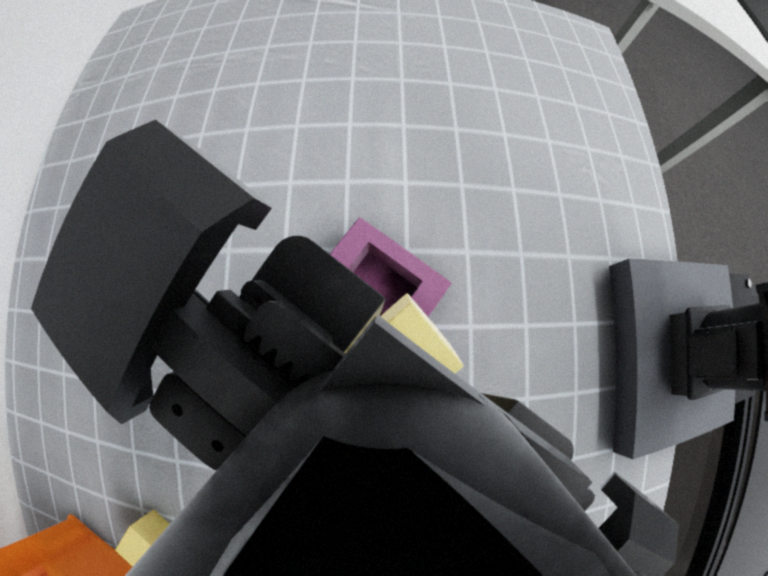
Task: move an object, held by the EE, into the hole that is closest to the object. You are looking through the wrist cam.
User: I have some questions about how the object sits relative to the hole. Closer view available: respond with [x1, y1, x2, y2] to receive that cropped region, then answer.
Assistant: [250, 220, 570, 540]
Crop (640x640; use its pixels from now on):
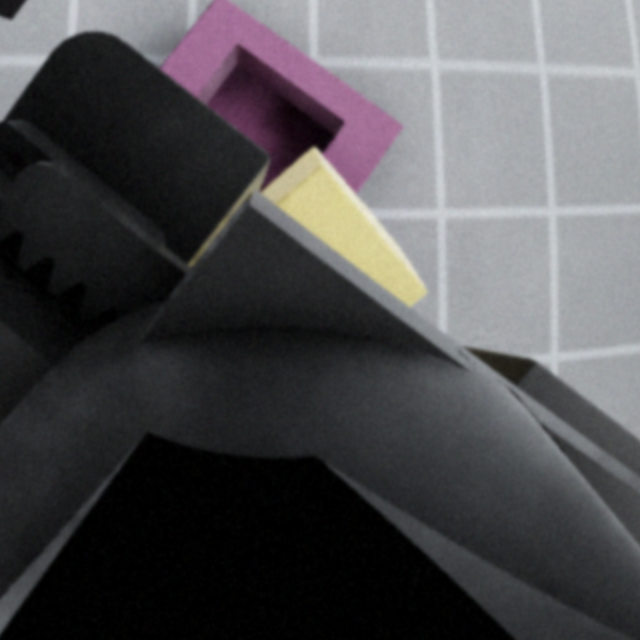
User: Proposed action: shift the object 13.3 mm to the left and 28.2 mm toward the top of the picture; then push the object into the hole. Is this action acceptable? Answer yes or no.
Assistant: No. Swing the object's top 4° to the right and 16° toward the top of the picture, pivoting on its lower end. Turn it 13° anticlockwise, as seen from its top. Then make that move, and slide it straight in.
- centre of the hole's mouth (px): (250, 136)
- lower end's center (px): (305, 243)
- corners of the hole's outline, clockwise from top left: (237, 43), (346, 121), (265, 233), (153, 151)
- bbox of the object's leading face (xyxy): [206, 145, 403, 334]
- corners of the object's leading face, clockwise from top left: (206, 235), (314, 145), (403, 249), (295, 334)
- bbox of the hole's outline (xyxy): [153, 43, 346, 233]
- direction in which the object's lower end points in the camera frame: [0.03, -0.12, 0.99]
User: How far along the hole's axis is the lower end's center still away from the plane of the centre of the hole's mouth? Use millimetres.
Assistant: Hard to tell when looking along the axis: about 6 to 25 mm. A look from the side would settle it.
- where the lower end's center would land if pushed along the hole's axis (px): (301, 243)
